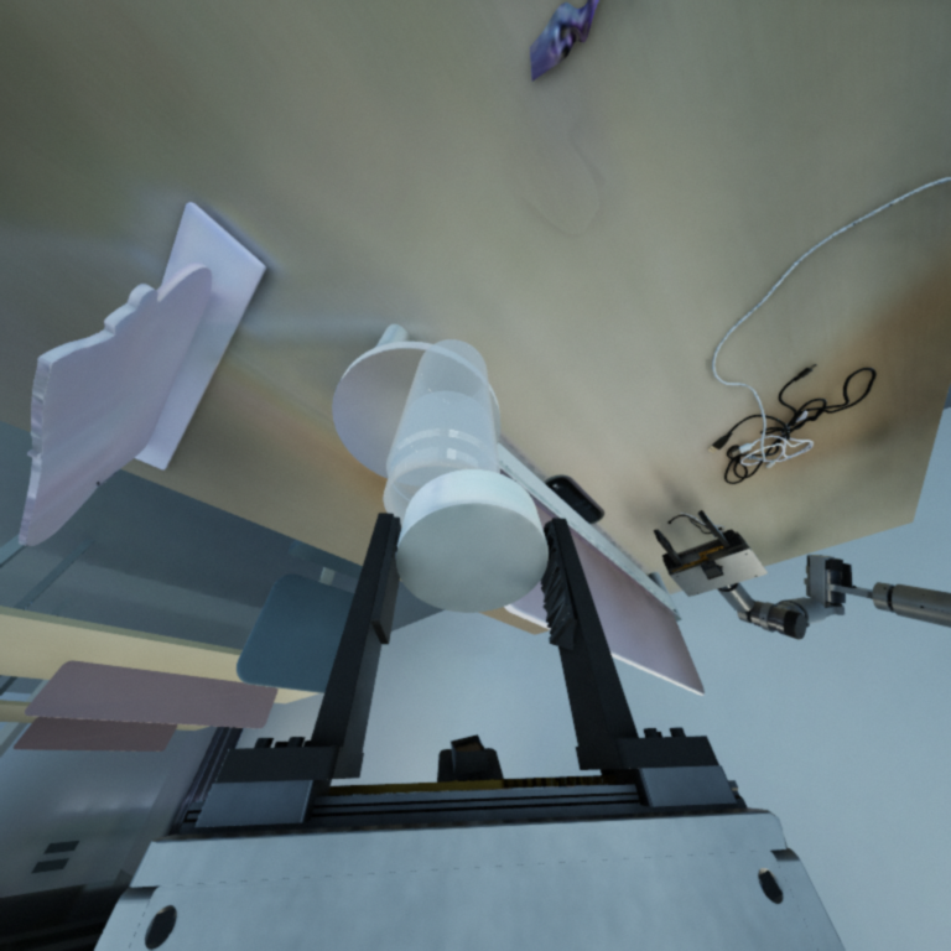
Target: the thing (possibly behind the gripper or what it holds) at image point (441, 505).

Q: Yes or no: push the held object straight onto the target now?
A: No. Swing the held object's rear end 14.7° farther from the camera, pivoting on its leading end. Move the held object 16.9 mm left and 4.1 mm farther from the camera. Then guide it straight on.
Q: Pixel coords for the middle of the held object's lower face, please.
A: [471, 526]
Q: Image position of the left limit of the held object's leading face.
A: [404, 525]
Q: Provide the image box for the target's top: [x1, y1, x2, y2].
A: [383, 464, 496, 536]
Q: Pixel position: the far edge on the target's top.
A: [442, 537]
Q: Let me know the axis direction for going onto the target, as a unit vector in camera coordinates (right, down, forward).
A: [-0.02, -0.71, 0.71]
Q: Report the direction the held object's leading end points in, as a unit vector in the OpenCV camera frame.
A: [-0.04, -0.50, 0.86]
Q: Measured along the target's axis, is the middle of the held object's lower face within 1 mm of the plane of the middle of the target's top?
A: no
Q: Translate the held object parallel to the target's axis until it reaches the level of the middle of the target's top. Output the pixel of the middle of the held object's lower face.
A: [471, 501]
